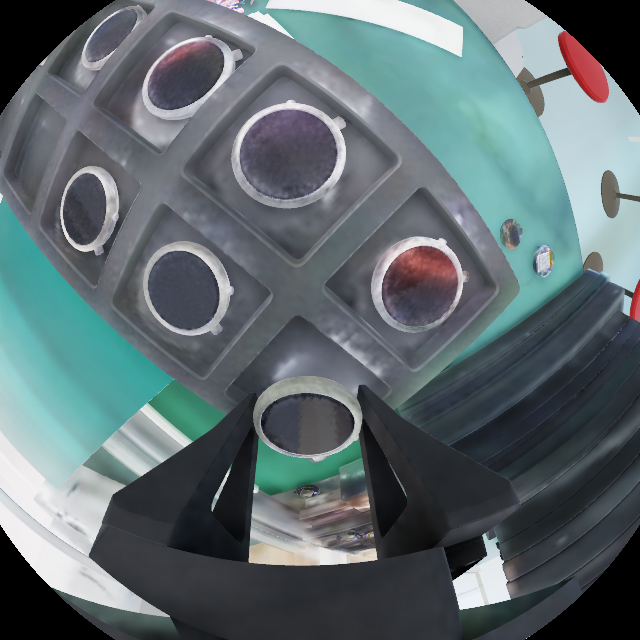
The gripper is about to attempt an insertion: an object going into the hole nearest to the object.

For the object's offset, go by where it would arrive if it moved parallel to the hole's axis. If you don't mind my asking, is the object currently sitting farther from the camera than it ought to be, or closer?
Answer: closer

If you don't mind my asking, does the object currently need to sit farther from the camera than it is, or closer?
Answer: farther
